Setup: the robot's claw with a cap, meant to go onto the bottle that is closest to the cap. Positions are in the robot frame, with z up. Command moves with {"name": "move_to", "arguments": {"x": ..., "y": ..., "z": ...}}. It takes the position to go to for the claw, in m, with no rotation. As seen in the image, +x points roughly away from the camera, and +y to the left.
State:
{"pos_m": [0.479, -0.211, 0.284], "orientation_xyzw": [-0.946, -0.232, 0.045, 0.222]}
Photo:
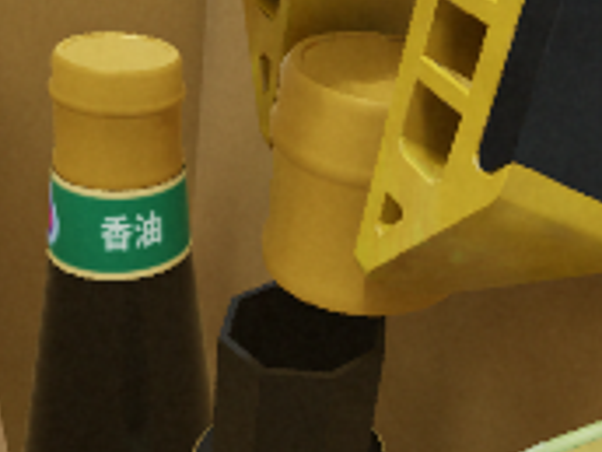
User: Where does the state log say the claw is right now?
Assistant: [0.479, -0.211, 0.284]
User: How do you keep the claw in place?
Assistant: {"name": "move_to", "arguments": {"x": 0.479, "y": -0.211, "z": 0.284}}
